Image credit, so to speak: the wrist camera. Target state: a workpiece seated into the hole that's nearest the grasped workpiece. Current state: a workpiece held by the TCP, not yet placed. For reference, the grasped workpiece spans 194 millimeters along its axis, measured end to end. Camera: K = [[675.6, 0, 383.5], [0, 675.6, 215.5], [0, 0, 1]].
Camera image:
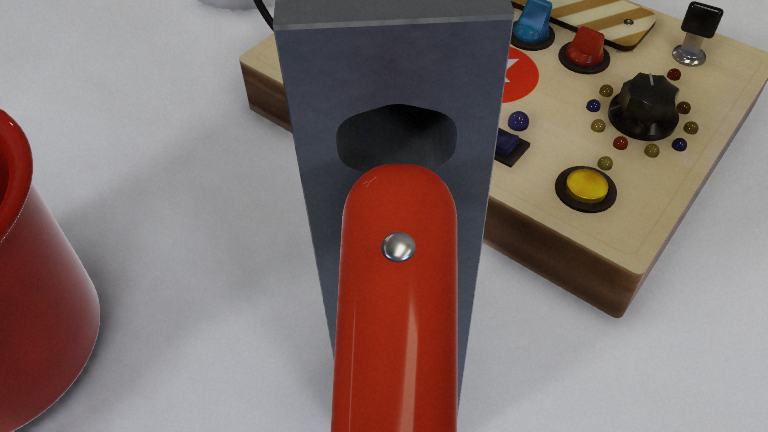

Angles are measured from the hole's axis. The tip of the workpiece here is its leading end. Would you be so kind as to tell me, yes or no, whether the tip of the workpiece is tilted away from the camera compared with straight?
No
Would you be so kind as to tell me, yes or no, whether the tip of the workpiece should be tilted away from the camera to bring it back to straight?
Yes
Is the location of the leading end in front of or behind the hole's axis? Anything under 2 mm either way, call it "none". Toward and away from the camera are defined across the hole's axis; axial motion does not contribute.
none
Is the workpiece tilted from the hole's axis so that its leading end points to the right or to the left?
right
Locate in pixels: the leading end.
(401, 169)
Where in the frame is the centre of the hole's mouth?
(396, 141)
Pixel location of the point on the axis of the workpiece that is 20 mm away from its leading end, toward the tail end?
(398, 282)
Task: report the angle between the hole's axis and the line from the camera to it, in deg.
44.5°
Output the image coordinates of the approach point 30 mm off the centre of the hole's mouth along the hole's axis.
(407, 292)
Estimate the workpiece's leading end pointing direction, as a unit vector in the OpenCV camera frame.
[0.04, -0.87, 0.49]
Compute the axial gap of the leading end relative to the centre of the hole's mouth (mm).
6.7 mm
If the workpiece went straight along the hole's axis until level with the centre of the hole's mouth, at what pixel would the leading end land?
(398, 139)
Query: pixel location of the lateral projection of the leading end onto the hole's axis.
(398, 170)
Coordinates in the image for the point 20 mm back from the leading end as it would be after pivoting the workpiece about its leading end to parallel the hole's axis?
(408, 270)
